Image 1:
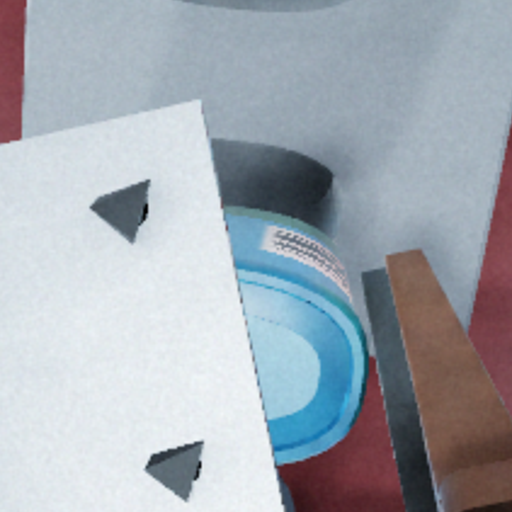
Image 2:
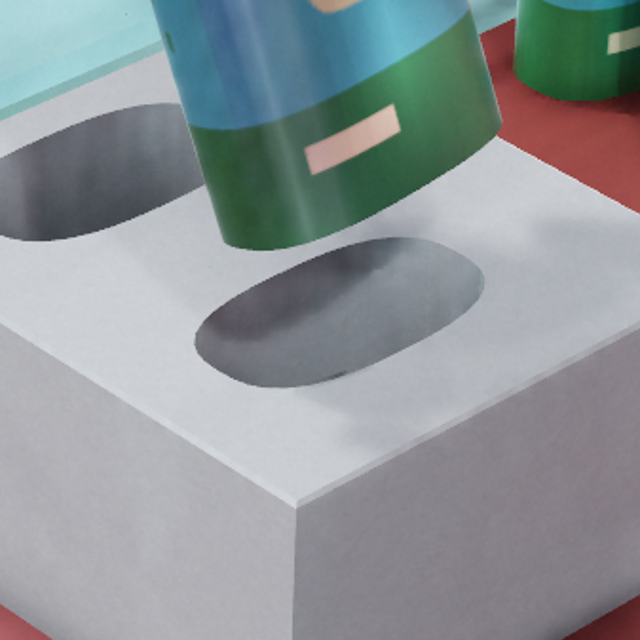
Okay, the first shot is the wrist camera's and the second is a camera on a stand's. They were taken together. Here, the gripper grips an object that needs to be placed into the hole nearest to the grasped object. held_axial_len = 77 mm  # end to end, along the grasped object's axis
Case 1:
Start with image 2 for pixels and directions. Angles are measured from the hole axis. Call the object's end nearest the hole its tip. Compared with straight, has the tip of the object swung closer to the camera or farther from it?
closer

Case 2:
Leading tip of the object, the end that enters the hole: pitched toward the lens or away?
Toward the lens

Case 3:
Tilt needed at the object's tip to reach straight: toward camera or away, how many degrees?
Away, 10.5°

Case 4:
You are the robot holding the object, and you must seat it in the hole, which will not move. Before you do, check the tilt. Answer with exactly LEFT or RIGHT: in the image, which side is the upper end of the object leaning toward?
LEFT

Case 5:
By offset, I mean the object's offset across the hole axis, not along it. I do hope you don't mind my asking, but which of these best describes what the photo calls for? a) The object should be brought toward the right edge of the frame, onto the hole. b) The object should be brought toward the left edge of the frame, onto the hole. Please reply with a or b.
b

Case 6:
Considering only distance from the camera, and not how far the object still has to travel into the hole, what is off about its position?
It is too close to the camera
